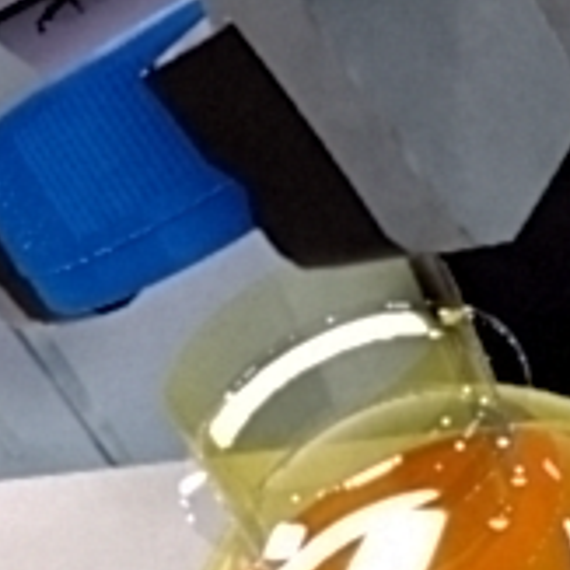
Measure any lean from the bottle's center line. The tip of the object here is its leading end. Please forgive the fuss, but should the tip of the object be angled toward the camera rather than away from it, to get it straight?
No
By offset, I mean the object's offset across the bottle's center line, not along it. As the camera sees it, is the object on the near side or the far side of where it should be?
the far side
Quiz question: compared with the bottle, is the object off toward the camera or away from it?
Away from it
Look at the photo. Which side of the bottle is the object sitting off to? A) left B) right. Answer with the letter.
A
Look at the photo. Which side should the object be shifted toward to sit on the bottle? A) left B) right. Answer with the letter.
B
